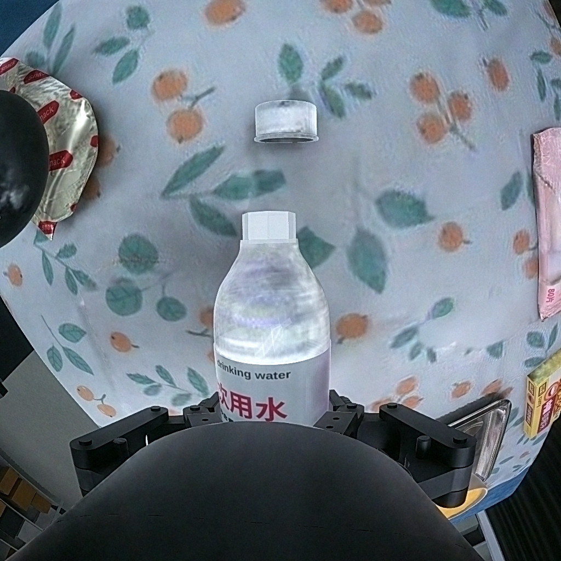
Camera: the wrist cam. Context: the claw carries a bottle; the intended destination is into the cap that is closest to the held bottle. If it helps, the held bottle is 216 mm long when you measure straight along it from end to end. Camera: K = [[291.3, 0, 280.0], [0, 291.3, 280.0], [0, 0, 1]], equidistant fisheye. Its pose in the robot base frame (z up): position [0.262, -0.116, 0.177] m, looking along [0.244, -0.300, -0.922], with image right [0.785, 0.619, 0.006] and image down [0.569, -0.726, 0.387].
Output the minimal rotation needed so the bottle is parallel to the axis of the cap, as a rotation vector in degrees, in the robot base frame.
[11, 9, 0]
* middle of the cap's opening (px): (286, 140)
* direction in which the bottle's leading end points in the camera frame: [-0.02, -0.99, -0.14]
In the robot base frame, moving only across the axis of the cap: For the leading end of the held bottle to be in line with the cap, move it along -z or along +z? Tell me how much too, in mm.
Hard to tell from this view: probably between 24 mm -z and 2 mm -z. I'd look again from closer, or from another side.
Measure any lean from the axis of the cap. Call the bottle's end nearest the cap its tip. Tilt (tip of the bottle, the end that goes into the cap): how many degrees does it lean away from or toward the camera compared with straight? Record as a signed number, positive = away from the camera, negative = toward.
14°
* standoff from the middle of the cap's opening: 36 mm
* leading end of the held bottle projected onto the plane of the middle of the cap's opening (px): (266, 138)
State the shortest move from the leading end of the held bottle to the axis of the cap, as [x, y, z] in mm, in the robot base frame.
[7.3, 5.9, -9.6]
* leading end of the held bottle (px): (268, 213)
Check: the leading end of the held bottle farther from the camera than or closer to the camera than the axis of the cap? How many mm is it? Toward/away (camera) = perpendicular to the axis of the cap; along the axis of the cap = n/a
Hard to tell from this view: probably between 22 mm closer and 1 mm closer. A closer look or another angle would help.
